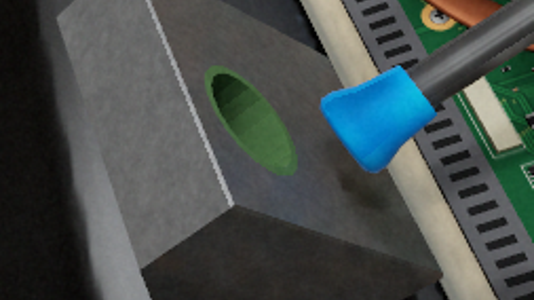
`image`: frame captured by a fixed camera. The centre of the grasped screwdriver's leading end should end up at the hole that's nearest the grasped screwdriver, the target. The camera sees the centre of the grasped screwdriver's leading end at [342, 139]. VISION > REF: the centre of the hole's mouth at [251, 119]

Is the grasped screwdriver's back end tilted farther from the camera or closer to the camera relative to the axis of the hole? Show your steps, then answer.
If it were straight, the grasped screwdriver would be seen about 72° from end-on
It's seen about 86° from end-on
Its back end leans 86 - 72 = 14° farther from the camera, so its leading end points closer to the camera
=> farther
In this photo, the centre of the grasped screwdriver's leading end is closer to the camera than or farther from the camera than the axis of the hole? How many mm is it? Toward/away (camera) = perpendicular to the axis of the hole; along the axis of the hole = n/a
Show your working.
Leading end at [342, 139], hole at [251, 119]
Gap along the axis ≈ 8.3 mm
Pushed straight in, it lands at [301, 167]
Its miss has a component of 10.1 px farther from the camera
Scale that way ≈ 2.27 px/mm
Offset = 10.1 / 2.27 = 4.4 mm
=> farther, 4.4 mm
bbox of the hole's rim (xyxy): [212, 73, 290, 167]
